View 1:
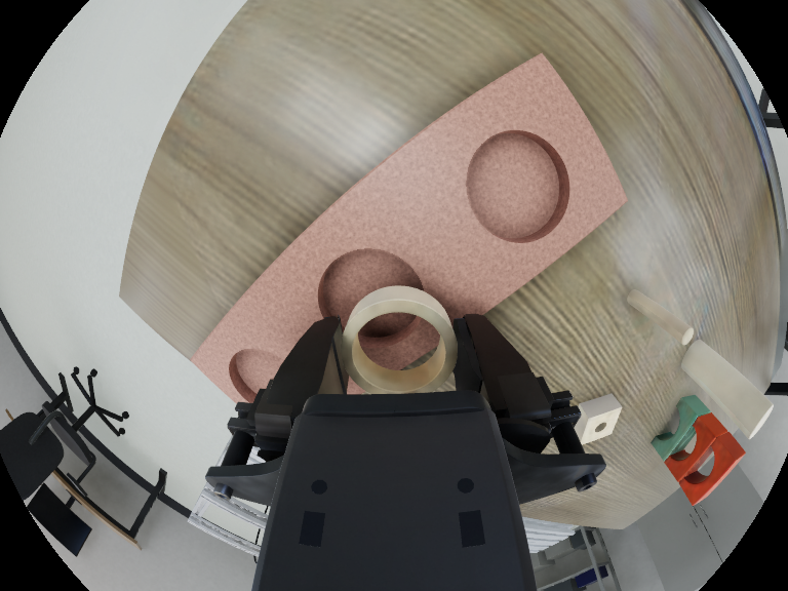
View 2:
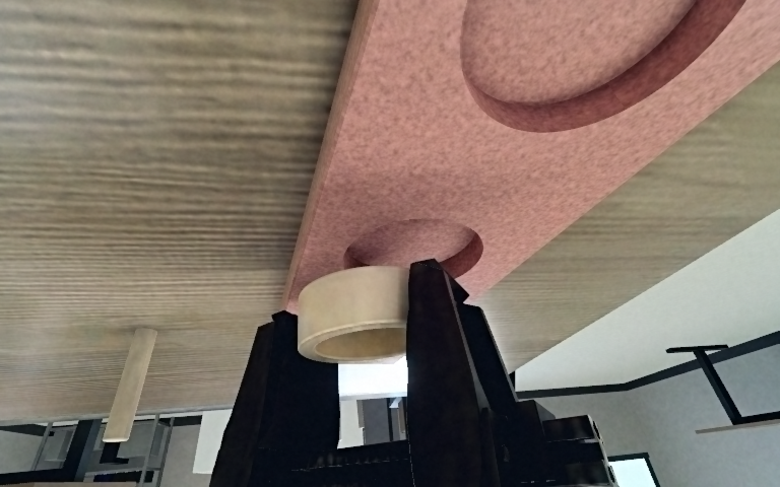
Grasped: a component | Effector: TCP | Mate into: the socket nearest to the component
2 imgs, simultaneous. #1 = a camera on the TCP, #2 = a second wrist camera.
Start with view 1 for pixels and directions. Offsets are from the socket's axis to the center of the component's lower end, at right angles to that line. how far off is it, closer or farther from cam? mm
farther, 7.2 mm
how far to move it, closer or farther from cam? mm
closer, 7.2 mm
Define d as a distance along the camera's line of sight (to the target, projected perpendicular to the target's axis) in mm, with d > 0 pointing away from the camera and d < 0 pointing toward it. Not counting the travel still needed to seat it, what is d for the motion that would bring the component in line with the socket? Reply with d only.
-7.2
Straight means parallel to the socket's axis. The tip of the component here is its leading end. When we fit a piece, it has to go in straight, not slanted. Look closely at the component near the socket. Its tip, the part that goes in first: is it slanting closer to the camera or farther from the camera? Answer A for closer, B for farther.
B
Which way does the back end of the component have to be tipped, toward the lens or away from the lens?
Away from the lens
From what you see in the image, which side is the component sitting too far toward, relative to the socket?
The right
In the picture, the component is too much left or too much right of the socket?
Too much right
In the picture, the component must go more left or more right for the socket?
More left
